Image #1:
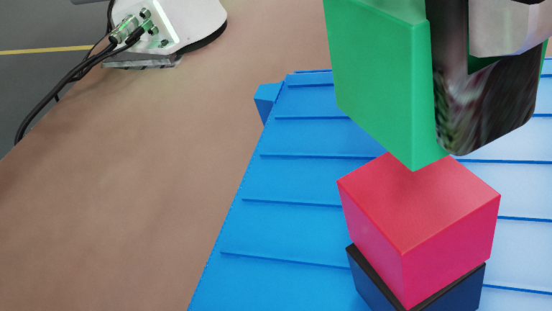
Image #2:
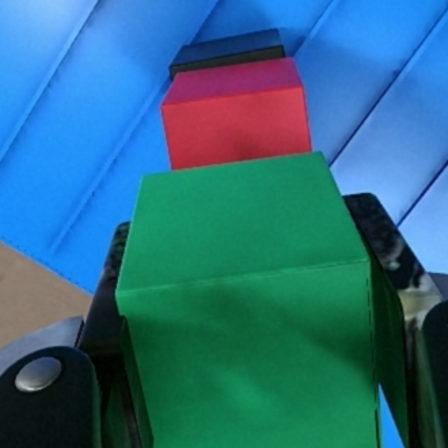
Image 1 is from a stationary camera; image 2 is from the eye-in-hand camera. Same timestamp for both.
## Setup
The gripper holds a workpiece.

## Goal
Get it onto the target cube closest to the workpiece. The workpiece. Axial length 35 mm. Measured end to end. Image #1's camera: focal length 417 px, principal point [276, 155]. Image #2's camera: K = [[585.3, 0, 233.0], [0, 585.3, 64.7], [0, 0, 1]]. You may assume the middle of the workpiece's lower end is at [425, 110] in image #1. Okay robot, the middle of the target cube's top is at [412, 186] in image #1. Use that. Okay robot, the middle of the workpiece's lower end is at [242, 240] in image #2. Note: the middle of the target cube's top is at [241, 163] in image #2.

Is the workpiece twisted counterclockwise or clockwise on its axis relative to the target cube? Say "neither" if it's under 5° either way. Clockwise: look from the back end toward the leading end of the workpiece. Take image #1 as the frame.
neither
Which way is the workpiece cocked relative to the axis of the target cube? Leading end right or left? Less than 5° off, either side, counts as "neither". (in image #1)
neither
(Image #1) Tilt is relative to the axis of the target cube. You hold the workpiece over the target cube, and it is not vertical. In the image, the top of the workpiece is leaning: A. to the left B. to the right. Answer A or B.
B
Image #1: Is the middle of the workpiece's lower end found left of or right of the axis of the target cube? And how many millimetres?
4.3 mm right
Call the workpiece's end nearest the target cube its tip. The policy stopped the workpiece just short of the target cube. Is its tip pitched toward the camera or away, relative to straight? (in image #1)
Its tip is pitched toward the camera.
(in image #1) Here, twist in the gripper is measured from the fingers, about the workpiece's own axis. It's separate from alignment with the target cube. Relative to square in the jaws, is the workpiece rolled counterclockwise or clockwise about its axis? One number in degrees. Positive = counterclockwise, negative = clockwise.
-1
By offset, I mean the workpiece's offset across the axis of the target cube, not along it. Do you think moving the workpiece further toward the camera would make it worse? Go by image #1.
No
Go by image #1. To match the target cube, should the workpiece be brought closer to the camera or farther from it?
Closer
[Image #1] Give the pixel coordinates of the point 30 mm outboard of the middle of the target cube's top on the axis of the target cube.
[408, 114]
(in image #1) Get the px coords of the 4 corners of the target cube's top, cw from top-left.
[334, 179], [420, 131], [503, 194], [401, 256]
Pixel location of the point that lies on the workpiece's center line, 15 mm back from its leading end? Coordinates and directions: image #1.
[427, 60]
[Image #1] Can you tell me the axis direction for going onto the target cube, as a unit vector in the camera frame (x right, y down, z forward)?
[0.25, 0.69, 0.68]
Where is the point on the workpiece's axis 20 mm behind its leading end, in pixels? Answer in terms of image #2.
[249, 307]
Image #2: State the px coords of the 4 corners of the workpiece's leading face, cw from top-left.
[141, 173], [321, 149], [335, 301], [169, 323]
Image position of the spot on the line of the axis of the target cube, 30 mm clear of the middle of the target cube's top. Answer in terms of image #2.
[239, 220]
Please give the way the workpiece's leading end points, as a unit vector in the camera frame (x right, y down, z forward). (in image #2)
[-0.05, -0.28, 0.96]
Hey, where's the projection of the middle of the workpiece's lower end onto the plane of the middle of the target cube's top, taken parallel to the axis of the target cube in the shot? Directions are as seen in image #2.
[244, 183]
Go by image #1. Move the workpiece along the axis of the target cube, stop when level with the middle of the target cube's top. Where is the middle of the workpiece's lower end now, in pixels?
[426, 178]
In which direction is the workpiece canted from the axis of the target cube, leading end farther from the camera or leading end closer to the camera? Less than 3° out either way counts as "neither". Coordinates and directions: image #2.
closer
